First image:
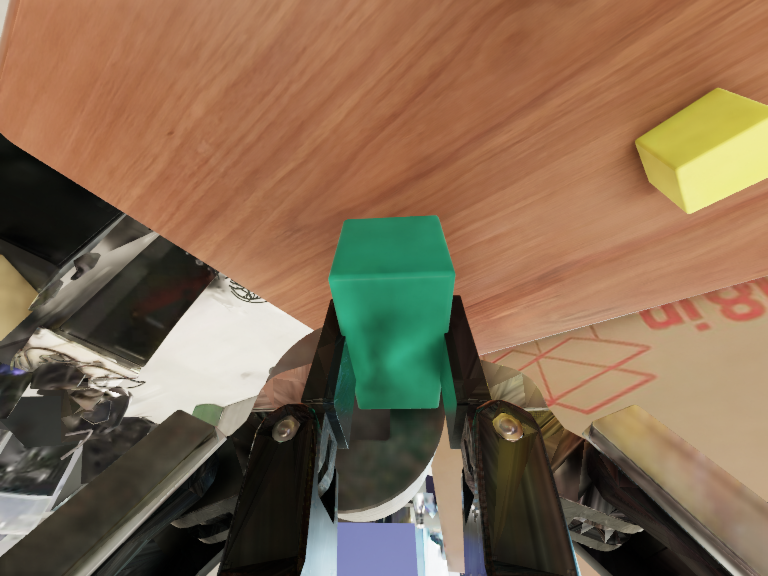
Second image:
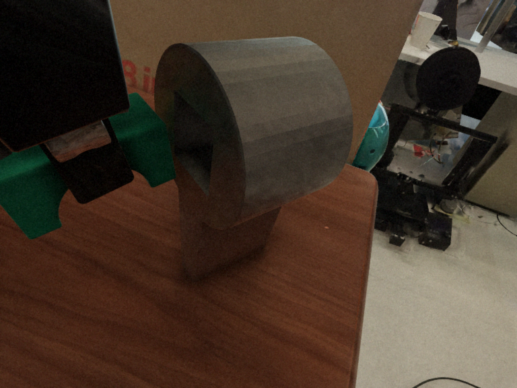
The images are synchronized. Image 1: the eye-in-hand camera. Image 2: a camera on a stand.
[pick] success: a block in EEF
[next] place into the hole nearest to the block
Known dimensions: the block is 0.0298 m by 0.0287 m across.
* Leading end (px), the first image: (397, 373)
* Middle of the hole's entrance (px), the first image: (350, 394)
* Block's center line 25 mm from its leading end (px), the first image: (395, 331)
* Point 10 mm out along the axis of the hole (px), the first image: (347, 384)
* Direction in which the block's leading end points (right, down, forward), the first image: [0.06, 0.77, 0.64]
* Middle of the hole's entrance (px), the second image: (191, 144)
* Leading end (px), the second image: (157, 135)
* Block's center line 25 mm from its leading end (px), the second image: (100, 156)
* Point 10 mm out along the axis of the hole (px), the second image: (168, 150)
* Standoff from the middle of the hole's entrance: 6.4 mm
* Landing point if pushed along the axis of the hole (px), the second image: (171, 132)
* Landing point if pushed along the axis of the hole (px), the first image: (397, 380)

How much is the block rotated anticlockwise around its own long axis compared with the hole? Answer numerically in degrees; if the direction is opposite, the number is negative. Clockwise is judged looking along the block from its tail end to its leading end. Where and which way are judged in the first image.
1

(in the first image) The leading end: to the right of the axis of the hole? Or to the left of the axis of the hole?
Right

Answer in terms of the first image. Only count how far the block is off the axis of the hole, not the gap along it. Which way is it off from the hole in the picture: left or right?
Right

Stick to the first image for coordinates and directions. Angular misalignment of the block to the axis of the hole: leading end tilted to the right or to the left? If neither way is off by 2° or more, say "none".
none

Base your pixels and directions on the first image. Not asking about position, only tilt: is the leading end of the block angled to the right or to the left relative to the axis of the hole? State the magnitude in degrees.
Left, 1°

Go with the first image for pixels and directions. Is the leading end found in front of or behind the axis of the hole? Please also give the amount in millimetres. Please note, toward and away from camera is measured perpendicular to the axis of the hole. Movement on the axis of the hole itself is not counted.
Behind, 1.5 mm

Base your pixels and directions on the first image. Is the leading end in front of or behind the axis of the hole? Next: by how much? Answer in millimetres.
Behind, 1.5 mm

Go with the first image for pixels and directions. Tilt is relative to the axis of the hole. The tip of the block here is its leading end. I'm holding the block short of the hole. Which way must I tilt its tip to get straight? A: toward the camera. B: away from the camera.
B

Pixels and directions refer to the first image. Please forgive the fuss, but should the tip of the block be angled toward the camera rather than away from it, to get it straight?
No

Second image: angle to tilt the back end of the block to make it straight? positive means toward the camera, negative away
+5°

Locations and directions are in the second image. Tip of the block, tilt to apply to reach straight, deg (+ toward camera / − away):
-5°
